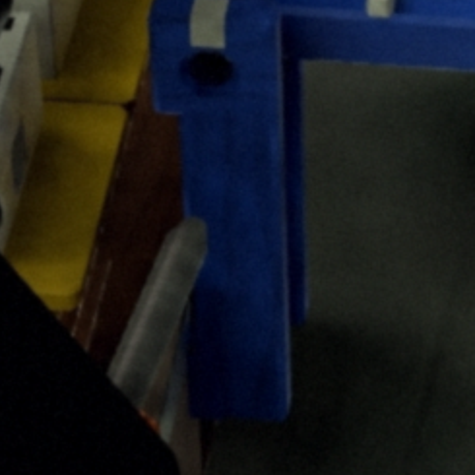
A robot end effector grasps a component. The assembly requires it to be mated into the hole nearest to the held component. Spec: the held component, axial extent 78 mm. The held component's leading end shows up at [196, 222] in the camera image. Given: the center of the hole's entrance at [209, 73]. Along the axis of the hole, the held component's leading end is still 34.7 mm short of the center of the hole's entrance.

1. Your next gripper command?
Tilt the component's rear end 7° to the right and 11° toward the viewer, pivoting on its leading end. Shift the component 3.3 mm to the left and 2.1 mm away from the viewer. Then push it straight in.
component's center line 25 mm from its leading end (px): [136, 362]
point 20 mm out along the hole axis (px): [187, 159]
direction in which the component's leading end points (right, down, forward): [0.29, -0.72, 0.63]
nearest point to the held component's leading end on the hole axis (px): [170, 227]
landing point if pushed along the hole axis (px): [233, 68]
